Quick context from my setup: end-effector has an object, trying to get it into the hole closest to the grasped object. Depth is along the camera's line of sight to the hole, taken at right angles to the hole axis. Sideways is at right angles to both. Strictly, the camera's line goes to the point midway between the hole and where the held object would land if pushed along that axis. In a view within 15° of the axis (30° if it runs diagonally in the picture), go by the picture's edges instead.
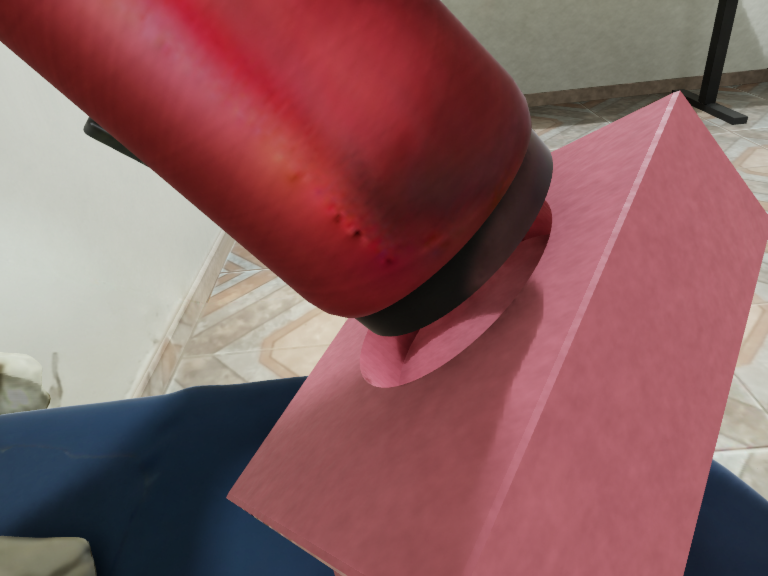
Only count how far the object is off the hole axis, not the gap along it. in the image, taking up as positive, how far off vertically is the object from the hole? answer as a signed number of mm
+8 mm
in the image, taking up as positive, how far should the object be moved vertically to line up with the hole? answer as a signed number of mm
-8 mm
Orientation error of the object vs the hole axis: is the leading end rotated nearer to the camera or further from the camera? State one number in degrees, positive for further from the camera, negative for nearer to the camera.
5.3
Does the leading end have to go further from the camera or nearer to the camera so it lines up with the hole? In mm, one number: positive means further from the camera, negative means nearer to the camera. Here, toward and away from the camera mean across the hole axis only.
9
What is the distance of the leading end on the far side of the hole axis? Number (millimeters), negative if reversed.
-9
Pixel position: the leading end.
(447, 233)
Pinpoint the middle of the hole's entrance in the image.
(446, 285)
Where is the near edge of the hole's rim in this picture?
(485, 330)
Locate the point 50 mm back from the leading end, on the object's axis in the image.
(253, 50)
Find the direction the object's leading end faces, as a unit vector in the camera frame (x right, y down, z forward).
[0.71, 0.59, 0.38]
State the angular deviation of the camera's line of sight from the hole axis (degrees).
67.9°
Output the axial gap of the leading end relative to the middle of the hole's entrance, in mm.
12 mm
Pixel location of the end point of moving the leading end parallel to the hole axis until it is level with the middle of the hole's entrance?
(483, 271)
